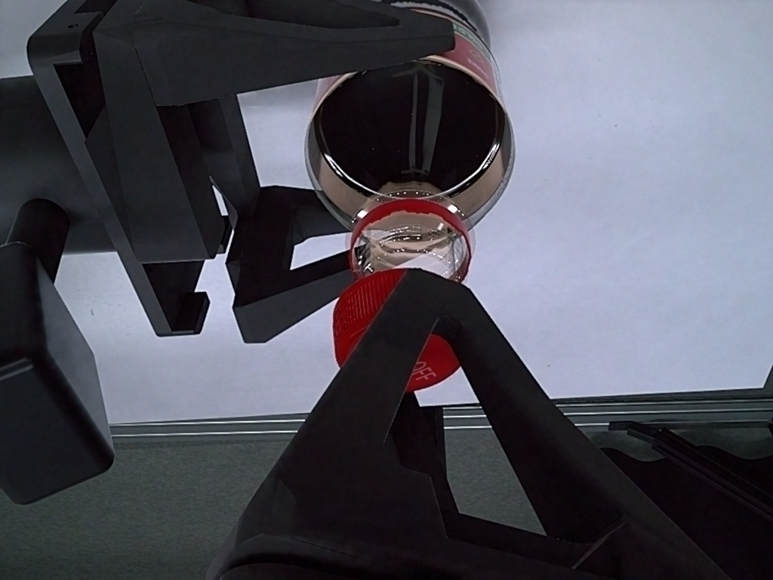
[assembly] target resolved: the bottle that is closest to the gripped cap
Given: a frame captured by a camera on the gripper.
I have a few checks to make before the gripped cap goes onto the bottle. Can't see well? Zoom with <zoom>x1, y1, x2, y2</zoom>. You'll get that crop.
<zoom>250, 180, 520, 450</zoom>
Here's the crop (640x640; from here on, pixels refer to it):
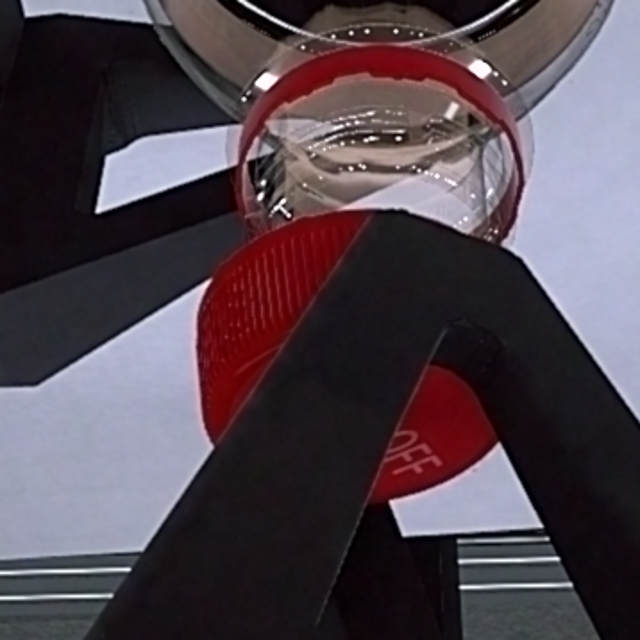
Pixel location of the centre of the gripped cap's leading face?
[351, 316]
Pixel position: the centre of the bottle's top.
[380, 261]
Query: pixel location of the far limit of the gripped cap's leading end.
[351, 413]
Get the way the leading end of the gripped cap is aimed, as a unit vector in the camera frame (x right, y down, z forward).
[-0.09, -0.72, 0.69]
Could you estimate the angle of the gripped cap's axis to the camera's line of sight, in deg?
48°
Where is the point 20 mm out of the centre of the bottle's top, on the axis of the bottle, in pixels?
[382, 412]
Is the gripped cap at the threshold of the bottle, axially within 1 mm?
No
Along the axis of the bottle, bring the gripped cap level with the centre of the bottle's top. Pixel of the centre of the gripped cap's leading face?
[351, 266]
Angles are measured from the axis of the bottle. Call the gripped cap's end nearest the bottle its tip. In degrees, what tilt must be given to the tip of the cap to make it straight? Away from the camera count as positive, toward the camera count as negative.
+4°
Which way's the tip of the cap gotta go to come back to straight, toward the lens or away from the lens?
Away
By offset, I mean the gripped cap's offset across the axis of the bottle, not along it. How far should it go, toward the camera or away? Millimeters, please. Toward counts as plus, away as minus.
+0.7 mm
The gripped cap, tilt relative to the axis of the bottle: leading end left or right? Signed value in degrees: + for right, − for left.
-6
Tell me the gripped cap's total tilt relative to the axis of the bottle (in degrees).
7°
